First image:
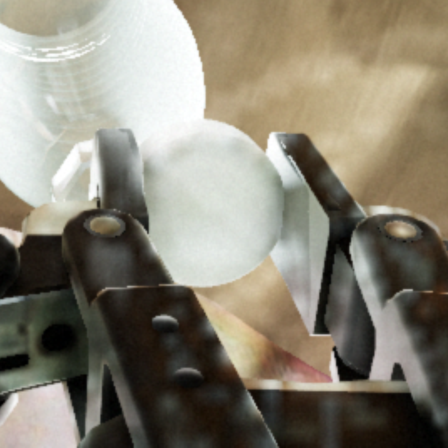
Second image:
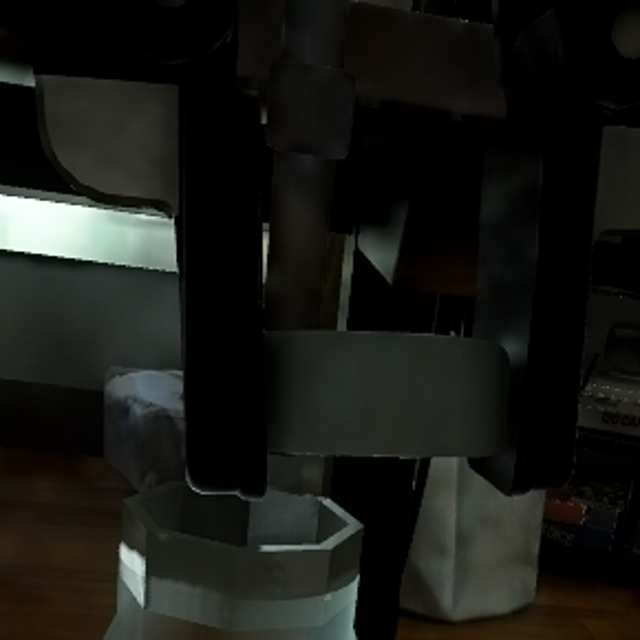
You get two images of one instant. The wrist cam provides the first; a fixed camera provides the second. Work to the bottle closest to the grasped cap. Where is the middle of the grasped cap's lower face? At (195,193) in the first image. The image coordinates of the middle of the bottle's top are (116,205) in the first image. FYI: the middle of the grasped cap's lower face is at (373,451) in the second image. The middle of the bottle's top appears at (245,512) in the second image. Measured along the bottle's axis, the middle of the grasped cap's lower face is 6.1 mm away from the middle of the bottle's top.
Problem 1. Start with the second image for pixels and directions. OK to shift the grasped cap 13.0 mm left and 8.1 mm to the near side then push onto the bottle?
No. Swing the grasped cap's rear end 5° right and 12° to the near side, pivoting on its leading end. Then make that move, and guide it straight on.

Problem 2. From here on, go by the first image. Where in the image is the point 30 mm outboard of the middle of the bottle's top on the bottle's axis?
(141,297)

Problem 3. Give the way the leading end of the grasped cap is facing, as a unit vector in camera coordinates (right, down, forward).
[-0.03, -0.26, 0.97]

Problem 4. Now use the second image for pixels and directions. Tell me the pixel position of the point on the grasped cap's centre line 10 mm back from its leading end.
(374,358)

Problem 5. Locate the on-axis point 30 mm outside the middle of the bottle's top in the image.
(266,207)

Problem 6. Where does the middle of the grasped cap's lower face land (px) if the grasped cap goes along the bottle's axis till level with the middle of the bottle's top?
(368,503)

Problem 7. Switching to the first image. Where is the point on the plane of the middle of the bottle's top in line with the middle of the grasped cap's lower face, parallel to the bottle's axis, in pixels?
(188,178)
